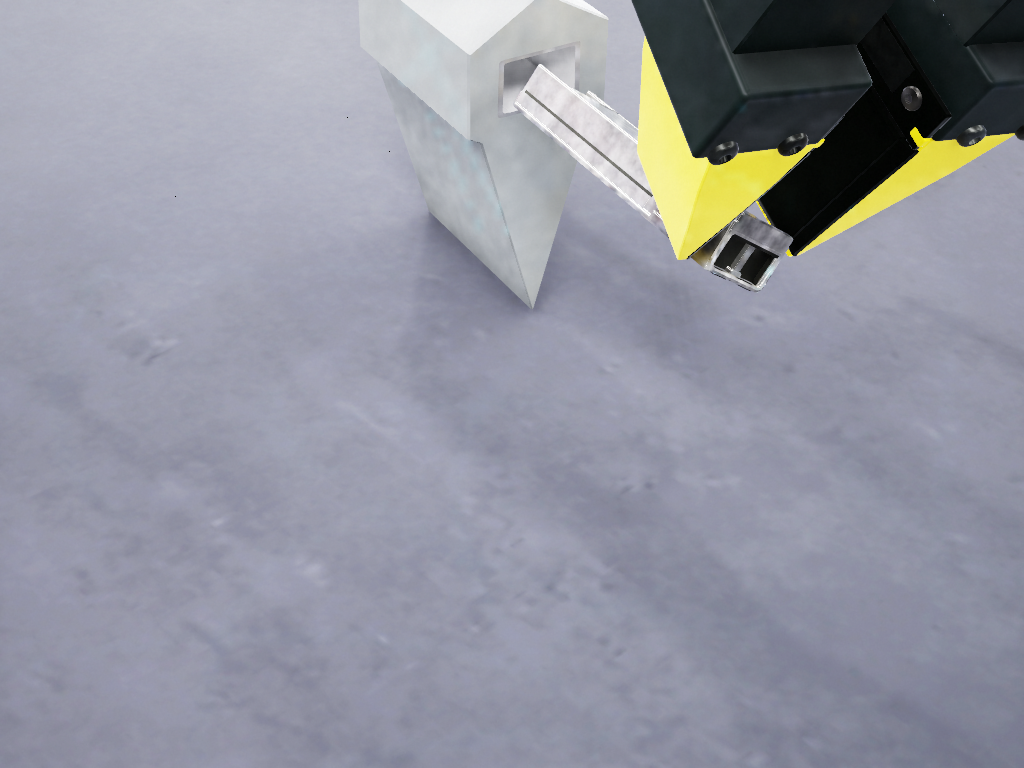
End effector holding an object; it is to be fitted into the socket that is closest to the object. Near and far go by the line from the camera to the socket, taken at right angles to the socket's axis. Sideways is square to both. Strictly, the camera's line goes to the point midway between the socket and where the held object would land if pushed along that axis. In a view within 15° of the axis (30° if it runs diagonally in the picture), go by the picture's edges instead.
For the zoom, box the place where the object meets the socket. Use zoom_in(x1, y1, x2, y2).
zoom_in(420, 0, 700, 280)
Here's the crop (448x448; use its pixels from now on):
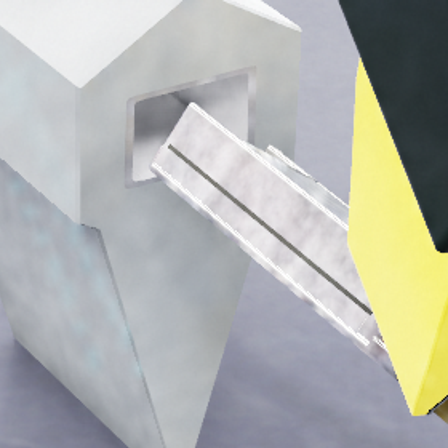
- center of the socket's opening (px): [191, 127]
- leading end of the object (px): [208, 154]
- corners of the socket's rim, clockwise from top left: [133, 102], [250, 71], [246, 151], [132, 183]
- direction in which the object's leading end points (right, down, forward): [-0.50, -0.54, 0.68]
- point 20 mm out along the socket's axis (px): [291, 205]
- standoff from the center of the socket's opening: 8.1 mm
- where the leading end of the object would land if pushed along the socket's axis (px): [169, 124]

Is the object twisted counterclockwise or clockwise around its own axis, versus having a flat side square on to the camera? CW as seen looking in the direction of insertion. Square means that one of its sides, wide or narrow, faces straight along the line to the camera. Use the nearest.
counterclockwise

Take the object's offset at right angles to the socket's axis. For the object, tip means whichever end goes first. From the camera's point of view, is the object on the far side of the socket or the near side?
The near side

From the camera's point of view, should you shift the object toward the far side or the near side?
The far side

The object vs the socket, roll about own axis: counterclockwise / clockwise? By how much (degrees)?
clockwise, 37°
